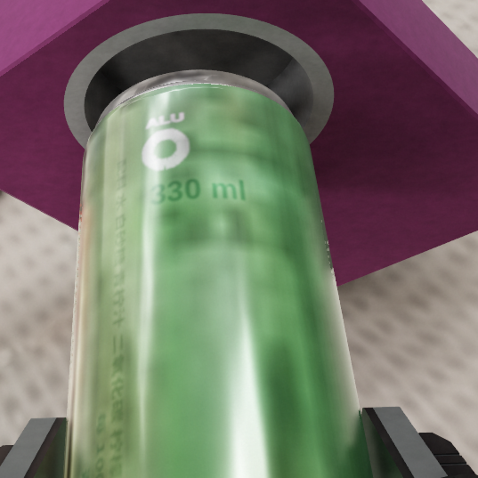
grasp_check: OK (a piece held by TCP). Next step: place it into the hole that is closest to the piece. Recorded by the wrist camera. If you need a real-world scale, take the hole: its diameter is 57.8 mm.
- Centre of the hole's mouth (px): (198, 108)
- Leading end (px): (194, 138)
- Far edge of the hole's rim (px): (202, 174)
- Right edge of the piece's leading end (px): (296, 132)
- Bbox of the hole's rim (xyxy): [84, 29, 313, 174]
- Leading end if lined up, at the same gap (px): (199, 128)
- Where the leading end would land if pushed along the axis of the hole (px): (193, 118)
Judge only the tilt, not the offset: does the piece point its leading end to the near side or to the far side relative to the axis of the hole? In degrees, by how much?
Far side, 3°
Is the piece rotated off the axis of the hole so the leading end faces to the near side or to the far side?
Far side
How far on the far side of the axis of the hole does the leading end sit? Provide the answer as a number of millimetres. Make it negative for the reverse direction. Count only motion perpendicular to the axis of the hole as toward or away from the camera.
4
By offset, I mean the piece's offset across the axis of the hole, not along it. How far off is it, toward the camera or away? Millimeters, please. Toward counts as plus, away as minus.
-4 mm
